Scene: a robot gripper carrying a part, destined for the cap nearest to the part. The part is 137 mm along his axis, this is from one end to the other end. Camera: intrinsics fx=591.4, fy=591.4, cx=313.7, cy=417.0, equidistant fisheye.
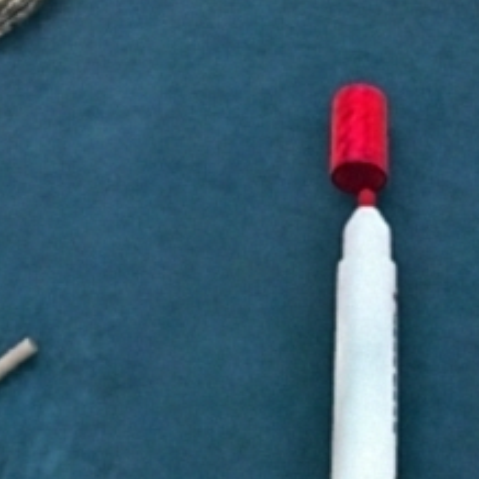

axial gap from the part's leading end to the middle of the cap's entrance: 5.5 mm
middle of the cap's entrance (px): [359, 179]

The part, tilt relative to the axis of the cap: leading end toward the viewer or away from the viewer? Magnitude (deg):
0.5 degrees away
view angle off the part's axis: 52.6 degrees
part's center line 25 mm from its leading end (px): [366, 271]
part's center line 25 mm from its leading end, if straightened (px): [366, 271]
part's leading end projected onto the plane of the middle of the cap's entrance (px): [367, 175]
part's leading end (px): [366, 191]
